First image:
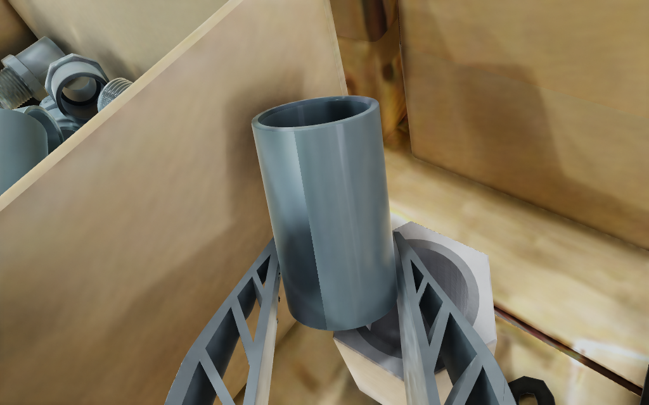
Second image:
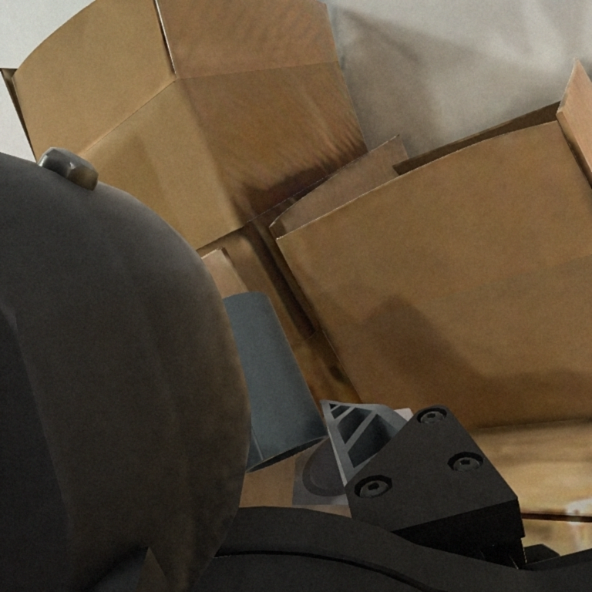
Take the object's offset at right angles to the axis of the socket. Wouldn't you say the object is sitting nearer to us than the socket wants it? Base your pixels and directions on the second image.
Yes
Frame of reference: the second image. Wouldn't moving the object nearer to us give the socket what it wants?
No
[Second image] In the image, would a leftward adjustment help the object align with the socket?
No
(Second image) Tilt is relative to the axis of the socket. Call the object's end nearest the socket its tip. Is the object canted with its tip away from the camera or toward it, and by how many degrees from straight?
Tip toward the camera, 31°
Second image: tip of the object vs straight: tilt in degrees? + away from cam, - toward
-31°
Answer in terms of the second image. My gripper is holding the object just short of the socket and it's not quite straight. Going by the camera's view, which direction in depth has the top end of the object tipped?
Away from the camera
